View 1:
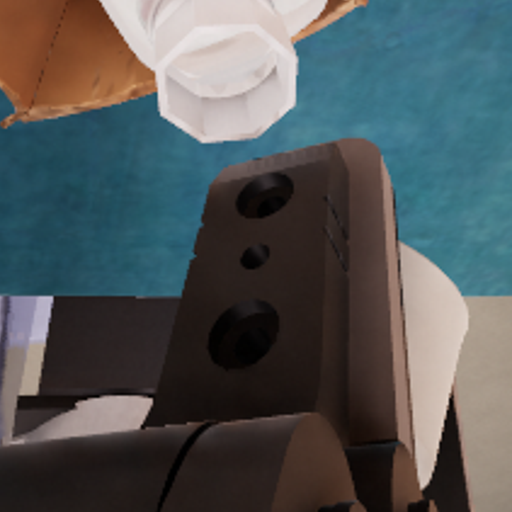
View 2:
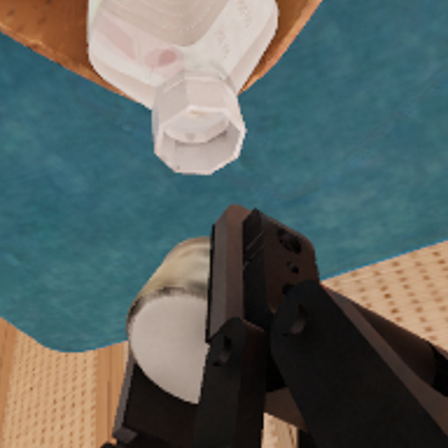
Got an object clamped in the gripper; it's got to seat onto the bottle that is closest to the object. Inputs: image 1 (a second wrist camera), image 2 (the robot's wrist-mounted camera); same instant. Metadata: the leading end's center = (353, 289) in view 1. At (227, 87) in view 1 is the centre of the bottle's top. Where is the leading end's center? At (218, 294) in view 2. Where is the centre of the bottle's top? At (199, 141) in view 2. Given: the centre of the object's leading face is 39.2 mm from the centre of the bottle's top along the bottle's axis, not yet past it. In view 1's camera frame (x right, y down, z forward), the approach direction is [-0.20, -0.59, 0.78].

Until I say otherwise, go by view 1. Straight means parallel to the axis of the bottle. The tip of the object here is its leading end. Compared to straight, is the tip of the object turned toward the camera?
Yes
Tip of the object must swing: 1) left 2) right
1
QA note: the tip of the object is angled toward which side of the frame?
Right
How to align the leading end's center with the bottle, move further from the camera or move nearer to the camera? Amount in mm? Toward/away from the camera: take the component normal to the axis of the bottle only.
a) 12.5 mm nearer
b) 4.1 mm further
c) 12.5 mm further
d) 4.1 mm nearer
a
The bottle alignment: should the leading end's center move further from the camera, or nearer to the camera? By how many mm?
12.5 mm nearer
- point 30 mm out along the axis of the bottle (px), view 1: (247, 204)
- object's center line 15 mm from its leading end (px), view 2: (198, 331)
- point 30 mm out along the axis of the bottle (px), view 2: (215, 221)
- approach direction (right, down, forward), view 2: [-0.11, -0.66, 0.74]
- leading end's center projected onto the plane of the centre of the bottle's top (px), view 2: (199, 184)
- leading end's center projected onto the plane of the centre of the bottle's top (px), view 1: (301, 125)
